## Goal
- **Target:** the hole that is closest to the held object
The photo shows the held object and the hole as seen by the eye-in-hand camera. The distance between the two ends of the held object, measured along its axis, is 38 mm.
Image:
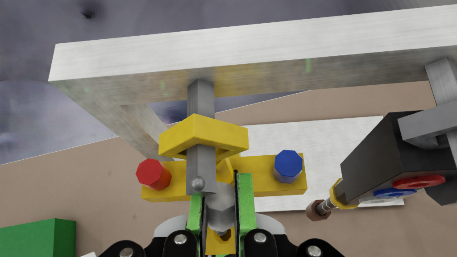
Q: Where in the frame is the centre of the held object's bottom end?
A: (221, 232)
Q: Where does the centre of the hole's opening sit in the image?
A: (223, 233)
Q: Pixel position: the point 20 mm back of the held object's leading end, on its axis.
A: (220, 214)
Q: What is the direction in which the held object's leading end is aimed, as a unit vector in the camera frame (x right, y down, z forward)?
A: [0.00, 0.71, 0.70]
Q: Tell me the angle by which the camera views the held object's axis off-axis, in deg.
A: 26
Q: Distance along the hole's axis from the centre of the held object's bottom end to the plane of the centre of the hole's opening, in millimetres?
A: Can't tell exactly when looking along the axis: probably 8 to 29 mm. A look from the side would help.
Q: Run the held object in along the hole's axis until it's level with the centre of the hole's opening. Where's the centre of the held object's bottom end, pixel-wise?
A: (224, 233)
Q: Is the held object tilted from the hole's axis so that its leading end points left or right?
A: Left
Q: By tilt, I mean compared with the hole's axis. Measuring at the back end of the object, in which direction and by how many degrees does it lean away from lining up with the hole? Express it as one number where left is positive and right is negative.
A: -6°
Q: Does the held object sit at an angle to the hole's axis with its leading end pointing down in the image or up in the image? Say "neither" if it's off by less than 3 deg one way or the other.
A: Down
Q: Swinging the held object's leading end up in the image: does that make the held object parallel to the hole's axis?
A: Yes
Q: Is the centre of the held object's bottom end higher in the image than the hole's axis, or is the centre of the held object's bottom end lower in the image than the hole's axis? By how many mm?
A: 0.3 mm lower
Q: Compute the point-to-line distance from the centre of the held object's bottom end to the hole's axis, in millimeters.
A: 0.5
